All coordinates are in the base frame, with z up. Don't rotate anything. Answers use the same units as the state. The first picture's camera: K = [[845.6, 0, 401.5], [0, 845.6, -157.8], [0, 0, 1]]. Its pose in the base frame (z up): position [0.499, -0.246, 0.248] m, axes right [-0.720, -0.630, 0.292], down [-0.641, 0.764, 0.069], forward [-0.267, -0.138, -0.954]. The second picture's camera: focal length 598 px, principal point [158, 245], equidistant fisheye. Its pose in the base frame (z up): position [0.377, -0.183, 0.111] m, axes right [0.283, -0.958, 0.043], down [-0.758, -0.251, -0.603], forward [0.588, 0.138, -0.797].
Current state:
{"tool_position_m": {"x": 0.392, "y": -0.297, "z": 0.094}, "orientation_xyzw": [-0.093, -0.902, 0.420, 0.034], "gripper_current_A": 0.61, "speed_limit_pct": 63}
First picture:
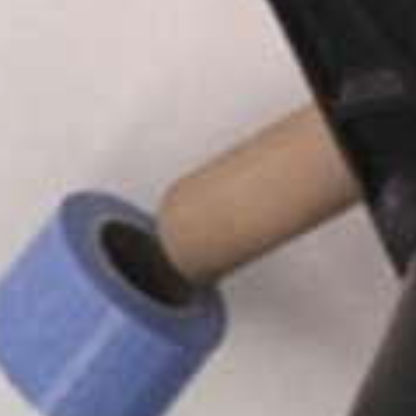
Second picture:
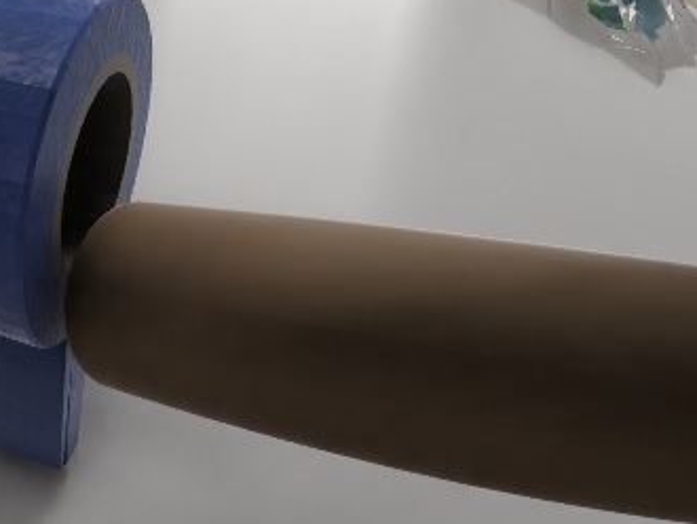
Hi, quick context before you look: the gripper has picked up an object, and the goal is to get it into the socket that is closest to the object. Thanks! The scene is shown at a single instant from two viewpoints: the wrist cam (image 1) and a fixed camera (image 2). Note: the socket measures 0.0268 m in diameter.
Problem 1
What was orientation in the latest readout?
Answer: [-0.093, -0.902, 0.420, 0.034]

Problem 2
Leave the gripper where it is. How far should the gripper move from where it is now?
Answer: {"x": 0.000, "y": 0.000, "z": 0.000}
